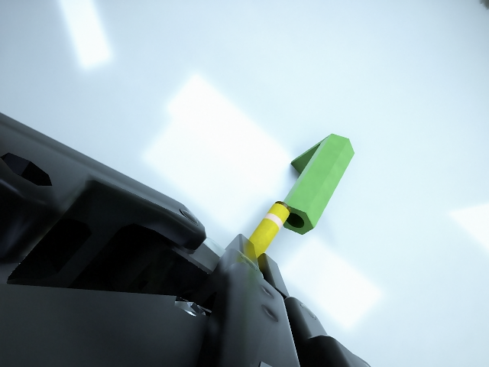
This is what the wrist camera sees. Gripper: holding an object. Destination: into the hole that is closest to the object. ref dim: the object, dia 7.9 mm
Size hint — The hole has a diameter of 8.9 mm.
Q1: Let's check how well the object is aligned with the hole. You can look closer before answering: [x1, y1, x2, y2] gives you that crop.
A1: [240, 170, 340, 270]
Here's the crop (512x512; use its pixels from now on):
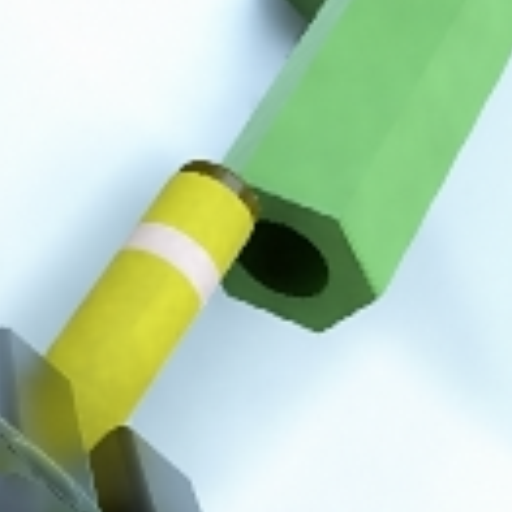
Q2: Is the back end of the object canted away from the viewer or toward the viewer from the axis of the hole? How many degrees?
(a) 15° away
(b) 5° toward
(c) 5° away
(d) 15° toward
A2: c
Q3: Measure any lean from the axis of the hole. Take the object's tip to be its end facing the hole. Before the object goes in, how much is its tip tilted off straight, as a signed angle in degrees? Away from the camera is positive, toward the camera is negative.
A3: -5°
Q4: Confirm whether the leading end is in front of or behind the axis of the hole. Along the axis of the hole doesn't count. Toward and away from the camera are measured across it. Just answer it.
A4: In front
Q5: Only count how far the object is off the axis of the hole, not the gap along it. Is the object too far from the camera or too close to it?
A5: Too close to the camera, by 7 mm.
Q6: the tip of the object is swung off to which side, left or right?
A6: right
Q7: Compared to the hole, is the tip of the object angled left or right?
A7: Right.
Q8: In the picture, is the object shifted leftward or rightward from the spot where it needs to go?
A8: It's shifted leftward.
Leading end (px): (220, 190)
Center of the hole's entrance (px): (279, 259)
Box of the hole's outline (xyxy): [231, 219, 329, 297]
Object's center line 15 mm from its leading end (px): (127, 326)
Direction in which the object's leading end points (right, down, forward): [0.53, -0.66, 0.53]
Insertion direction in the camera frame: [0.49, -0.63, 0.61]
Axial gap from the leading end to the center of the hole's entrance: 2 mm
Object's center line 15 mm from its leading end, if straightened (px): (136, 321)
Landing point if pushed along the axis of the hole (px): (233, 171)
